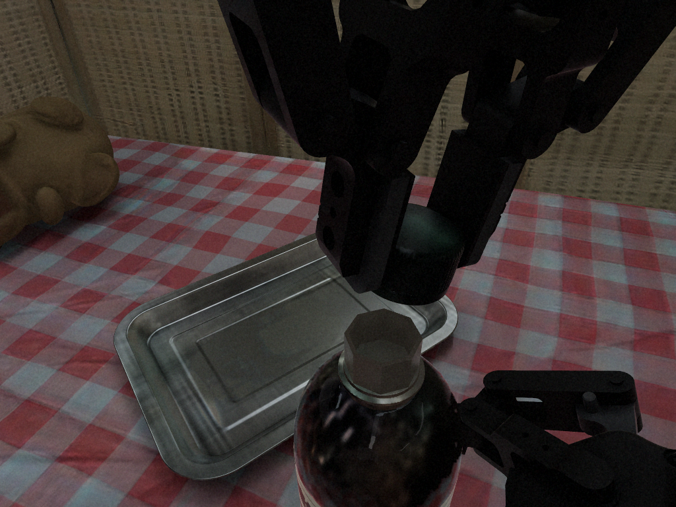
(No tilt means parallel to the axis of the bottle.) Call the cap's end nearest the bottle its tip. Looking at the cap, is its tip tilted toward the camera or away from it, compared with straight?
toward

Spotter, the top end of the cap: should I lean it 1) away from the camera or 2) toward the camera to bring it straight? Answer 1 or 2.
2

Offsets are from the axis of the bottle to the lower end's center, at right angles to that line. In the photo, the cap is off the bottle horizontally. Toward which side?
The right side

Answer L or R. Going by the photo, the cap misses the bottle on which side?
R

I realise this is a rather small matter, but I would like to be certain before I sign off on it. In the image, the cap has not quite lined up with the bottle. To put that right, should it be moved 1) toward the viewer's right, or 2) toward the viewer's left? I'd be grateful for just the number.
2

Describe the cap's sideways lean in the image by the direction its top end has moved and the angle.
Right, 10°

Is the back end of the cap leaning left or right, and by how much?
Right, 10°

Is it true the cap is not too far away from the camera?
No
